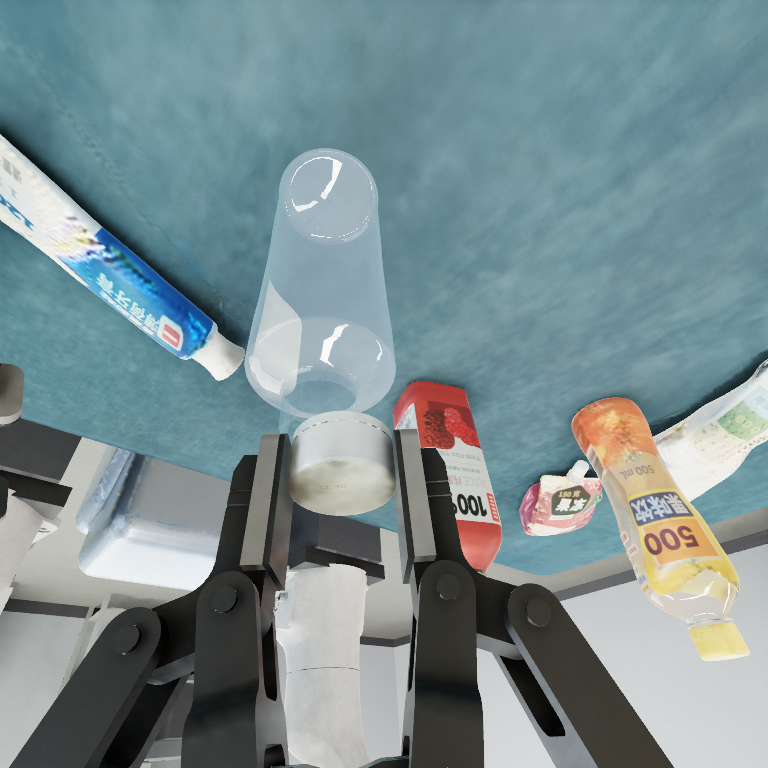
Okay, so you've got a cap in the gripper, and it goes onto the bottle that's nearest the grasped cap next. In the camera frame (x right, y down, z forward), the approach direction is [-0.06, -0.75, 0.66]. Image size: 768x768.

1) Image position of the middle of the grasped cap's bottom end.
[343, 442]

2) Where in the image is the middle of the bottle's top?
[318, 435]

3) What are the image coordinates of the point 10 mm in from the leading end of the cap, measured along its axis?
[342, 469]

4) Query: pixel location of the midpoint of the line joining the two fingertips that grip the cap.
[342, 465]

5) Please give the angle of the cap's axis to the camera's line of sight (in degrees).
54

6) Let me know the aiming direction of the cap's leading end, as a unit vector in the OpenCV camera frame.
[-0.06, -0.72, 0.69]

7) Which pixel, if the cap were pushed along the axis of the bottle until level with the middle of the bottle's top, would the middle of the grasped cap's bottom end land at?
[343, 431]

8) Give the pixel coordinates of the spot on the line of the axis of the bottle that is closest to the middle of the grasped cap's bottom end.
[318, 446]

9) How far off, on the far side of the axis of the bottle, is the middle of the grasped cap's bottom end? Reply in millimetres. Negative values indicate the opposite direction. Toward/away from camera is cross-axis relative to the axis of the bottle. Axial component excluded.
-2.5

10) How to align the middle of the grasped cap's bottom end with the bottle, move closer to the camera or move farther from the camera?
farther

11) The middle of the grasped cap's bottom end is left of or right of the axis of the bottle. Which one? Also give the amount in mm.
7.7 mm right

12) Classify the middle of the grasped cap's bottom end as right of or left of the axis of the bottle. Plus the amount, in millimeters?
7.7 mm right

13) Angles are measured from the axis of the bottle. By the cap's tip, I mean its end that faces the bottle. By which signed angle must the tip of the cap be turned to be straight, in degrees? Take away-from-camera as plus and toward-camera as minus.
-3°

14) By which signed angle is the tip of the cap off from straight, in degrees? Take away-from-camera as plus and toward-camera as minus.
+3°

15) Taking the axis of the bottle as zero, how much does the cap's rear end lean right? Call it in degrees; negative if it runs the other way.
0
